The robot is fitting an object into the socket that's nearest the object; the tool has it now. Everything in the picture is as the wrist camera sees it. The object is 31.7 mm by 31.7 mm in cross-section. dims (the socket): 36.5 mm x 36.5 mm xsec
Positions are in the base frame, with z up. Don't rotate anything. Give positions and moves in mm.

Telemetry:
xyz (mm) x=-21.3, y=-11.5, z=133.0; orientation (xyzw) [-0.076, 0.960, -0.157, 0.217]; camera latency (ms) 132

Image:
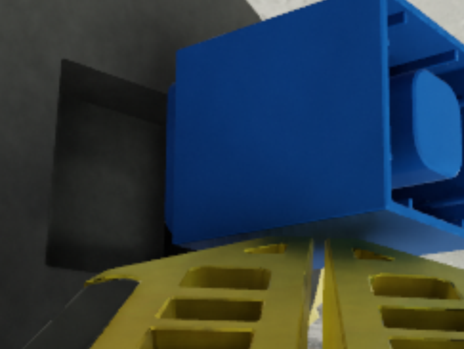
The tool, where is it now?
x=-21.3, y=-11.5, z=133.0
